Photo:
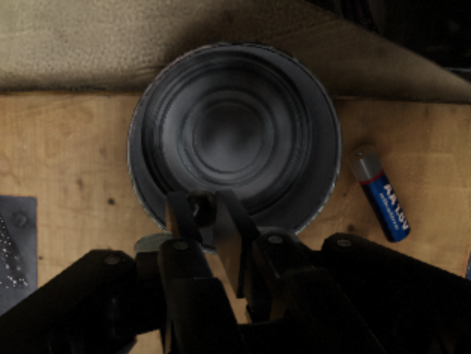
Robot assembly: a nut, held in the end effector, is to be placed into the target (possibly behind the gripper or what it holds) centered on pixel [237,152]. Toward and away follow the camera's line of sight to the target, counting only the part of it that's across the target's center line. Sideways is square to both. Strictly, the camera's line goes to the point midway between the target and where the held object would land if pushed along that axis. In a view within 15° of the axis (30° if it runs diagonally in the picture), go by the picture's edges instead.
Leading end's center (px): [199, 208]
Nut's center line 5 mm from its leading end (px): [201, 214]
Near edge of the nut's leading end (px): [192, 190]
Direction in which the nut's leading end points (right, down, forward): [-0.03, -0.25, 0.97]
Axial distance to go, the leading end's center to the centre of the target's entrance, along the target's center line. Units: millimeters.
Can't tell exactly from nearly end-on: roughly 3 to 23 mm. A side view would settle it.
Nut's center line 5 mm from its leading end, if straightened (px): [199, 213]
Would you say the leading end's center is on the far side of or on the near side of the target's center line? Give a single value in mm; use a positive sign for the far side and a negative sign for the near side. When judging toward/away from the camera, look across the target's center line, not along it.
9.7
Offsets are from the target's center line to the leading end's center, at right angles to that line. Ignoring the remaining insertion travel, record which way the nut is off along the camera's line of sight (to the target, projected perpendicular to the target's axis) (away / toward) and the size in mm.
Away, 9.7 mm
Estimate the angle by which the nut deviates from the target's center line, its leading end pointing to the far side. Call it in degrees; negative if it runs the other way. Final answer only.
-5.6
